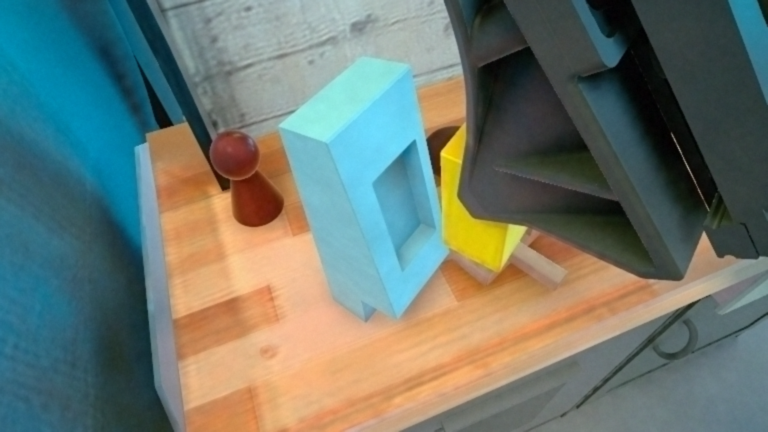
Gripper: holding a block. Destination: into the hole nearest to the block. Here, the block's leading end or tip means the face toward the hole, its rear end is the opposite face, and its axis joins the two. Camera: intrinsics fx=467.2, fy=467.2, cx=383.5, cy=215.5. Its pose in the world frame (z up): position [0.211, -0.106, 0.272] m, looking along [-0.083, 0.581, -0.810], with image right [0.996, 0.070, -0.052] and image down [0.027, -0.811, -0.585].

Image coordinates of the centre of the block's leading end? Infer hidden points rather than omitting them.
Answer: [459, 179]
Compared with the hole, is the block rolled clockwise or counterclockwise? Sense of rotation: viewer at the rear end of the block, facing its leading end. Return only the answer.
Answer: Counterclockwise
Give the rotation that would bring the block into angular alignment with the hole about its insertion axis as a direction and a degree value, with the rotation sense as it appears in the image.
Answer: clockwise 3 deg
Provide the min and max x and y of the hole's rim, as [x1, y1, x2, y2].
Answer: [371, 138, 436, 273]
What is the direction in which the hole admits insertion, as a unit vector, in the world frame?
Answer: [-0.82, 0.53, -0.22]
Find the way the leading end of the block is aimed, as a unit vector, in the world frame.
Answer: [-0.85, 0.53, -0.05]
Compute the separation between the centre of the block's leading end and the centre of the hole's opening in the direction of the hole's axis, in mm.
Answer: 28.0
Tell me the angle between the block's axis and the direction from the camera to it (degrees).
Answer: 72
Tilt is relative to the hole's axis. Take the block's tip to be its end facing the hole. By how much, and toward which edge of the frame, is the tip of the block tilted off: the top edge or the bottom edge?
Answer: 5° toward the top edge
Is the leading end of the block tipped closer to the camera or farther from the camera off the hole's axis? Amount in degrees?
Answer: 9° closer
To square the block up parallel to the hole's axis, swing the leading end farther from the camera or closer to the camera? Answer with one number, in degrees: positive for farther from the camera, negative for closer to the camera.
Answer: 9
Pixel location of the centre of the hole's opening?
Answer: [408, 210]
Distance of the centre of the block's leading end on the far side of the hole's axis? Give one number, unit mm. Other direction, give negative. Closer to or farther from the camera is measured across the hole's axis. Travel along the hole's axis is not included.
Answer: -16.7
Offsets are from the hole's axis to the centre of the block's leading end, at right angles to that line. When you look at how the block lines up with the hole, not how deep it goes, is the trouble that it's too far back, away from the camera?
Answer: No
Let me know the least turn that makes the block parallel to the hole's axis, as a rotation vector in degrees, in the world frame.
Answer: [-5, -9, -1]
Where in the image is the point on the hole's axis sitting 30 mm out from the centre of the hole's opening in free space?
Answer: [463, 231]
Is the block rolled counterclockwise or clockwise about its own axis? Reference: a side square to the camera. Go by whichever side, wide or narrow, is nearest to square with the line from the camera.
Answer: Clockwise
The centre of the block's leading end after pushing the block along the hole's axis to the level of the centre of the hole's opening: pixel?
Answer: [404, 162]
